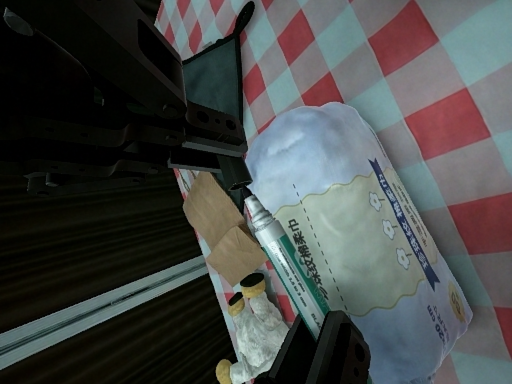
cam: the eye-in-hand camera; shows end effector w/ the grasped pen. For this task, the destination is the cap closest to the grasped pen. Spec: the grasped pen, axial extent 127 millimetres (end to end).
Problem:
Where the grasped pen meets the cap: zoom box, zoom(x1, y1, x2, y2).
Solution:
zoom(190, 140, 290, 240)
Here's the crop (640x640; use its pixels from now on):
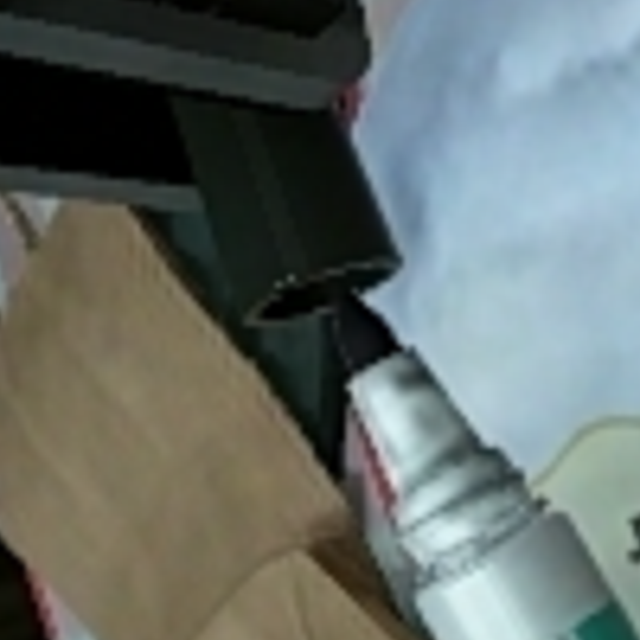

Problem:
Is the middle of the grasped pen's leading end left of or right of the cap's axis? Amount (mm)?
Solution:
Right, 1.4 mm

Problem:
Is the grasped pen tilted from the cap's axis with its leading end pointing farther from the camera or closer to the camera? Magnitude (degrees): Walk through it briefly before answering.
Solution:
If it were straight, the grasped pen would be seen about 78° from end-on
It's seen about 79° from end-on
Its rear end leans 79 - 78 = 1° farther from the camera, so its leading end points closer to the camera
Answer: Closer, 1 degree
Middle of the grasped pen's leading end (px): (340, 296)
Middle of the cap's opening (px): (323, 293)
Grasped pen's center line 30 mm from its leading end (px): (506, 583)
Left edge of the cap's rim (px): (259, 317)
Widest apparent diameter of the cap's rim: 135 px
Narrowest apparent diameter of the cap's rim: 29 px
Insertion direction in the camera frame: [-0.36, -0.92, 0.17]
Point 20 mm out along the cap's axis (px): (398, 492)
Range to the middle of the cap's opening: 13.2 cm
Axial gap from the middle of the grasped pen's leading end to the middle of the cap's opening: 1.5 mm
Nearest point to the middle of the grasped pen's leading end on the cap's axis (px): (328, 308)
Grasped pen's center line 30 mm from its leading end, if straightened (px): (458, 607)
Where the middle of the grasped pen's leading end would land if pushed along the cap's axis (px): (334, 281)
